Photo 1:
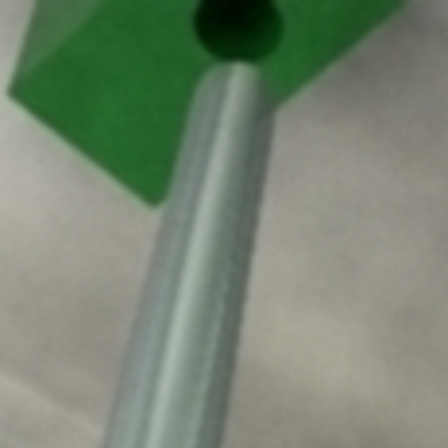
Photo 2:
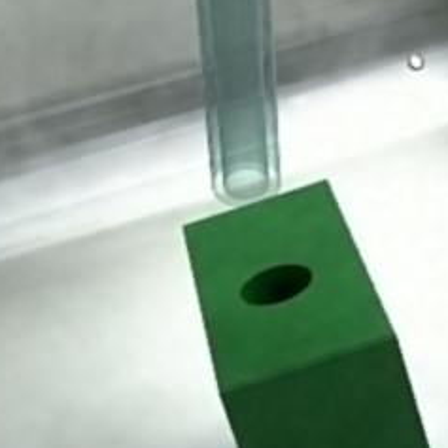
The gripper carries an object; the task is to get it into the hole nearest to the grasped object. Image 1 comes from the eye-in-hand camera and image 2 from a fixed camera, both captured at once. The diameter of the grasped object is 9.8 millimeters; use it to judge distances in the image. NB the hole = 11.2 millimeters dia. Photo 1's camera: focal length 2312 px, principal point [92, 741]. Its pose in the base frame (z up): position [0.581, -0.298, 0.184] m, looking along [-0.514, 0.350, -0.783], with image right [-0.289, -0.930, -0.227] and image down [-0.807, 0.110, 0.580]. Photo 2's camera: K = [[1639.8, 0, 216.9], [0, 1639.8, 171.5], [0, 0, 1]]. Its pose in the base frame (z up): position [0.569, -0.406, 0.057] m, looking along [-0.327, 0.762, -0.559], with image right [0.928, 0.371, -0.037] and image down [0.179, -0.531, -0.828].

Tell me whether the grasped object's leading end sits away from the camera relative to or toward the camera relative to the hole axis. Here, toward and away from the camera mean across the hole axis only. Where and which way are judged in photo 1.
Toward
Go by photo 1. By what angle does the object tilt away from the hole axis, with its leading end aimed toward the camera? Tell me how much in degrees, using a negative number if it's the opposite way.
-21
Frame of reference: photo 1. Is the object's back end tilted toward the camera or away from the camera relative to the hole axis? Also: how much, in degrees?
Toward, 21°
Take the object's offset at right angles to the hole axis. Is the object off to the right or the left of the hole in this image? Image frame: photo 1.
The right
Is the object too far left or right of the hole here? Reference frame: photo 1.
right
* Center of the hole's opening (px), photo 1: [238, 25]
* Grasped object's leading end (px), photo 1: [234, 104]
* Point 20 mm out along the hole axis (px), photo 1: [214, 129]
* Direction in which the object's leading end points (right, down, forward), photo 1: [0.12, -0.54, 0.83]
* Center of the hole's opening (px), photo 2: [276, 284]
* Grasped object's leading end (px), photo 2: [246, 184]
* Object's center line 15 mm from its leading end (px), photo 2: [240, 102]
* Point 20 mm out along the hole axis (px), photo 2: [238, 168]
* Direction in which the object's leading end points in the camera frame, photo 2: [0.06, 0.75, 0.65]
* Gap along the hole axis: 18.8 mm
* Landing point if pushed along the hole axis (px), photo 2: [281, 295]
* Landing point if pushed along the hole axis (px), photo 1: [256, 6]
